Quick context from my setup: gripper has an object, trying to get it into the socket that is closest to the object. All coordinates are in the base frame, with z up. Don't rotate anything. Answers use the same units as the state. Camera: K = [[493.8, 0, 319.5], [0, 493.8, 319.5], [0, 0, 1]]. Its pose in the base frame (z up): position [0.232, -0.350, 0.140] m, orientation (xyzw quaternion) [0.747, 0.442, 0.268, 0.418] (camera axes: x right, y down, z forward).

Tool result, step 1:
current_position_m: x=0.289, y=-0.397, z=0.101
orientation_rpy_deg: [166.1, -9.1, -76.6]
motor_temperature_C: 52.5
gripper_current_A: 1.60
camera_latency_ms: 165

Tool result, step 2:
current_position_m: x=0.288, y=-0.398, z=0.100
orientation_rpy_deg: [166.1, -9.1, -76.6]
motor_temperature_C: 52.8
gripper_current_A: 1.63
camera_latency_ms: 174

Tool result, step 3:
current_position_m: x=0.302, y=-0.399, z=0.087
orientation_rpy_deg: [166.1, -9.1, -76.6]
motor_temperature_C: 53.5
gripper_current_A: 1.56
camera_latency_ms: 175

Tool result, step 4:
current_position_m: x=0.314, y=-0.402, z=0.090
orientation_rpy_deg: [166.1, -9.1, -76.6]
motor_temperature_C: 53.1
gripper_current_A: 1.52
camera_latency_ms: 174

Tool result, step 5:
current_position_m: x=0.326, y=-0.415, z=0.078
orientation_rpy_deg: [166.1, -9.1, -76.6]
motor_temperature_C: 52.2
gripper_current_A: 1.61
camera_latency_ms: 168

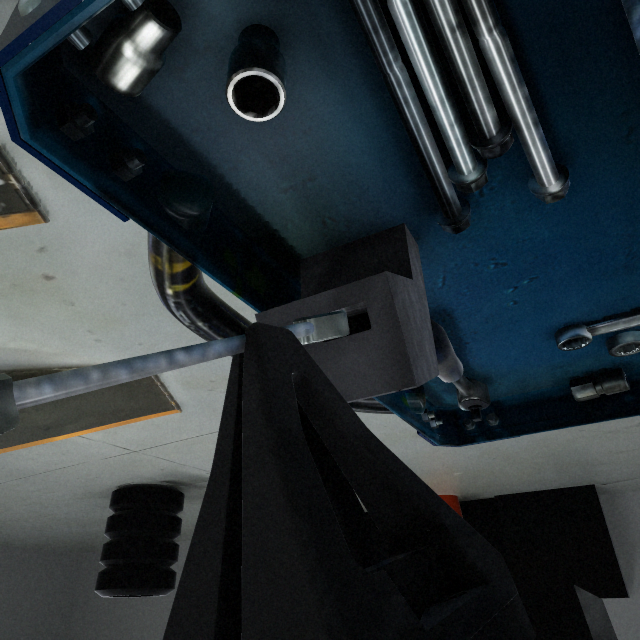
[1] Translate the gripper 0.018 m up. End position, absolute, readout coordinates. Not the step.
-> x=0.326, y=-0.415, z=0.096
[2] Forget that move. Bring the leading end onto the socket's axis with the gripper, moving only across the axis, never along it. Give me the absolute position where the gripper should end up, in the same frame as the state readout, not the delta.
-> x=0.326, y=-0.415, z=0.078
